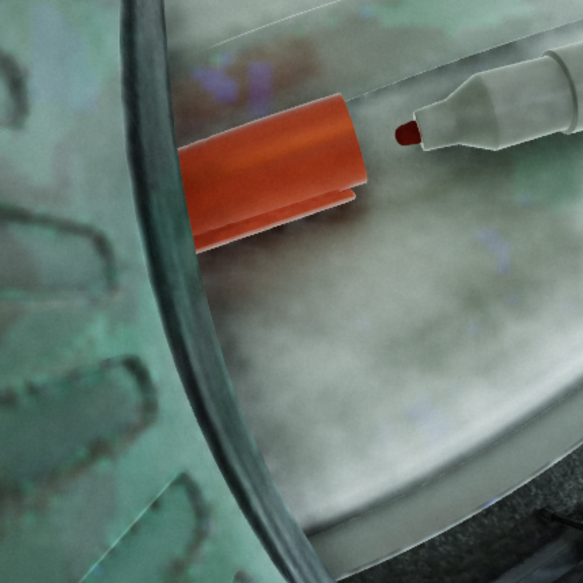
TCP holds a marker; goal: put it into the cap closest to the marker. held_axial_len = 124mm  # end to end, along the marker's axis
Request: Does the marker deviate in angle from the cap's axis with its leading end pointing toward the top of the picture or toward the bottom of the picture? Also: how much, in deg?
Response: Up, 1.1°
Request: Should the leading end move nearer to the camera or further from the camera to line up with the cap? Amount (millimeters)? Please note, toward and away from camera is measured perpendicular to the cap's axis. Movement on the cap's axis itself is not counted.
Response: Can't tell exactly from this view: somewhere between 1 mm nearer and 11 mm further. I'd look again from closer, or from another side.
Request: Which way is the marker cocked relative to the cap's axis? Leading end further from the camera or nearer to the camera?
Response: Further
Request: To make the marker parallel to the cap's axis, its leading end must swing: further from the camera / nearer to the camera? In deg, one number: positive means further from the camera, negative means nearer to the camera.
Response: -7.8
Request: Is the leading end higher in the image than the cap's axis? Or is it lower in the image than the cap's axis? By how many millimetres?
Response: Lower, 2 mm
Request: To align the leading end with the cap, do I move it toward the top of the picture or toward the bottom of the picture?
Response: Up
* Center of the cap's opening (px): (352, 137)
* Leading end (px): (395, 137)
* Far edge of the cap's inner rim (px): (349, 139)
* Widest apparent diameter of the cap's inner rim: 82 px
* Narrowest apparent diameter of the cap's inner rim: 7 px
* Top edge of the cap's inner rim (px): (340, 98)
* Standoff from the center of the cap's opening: 7 mm
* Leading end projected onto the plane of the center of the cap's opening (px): (357, 150)
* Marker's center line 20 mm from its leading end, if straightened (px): (499, 105)
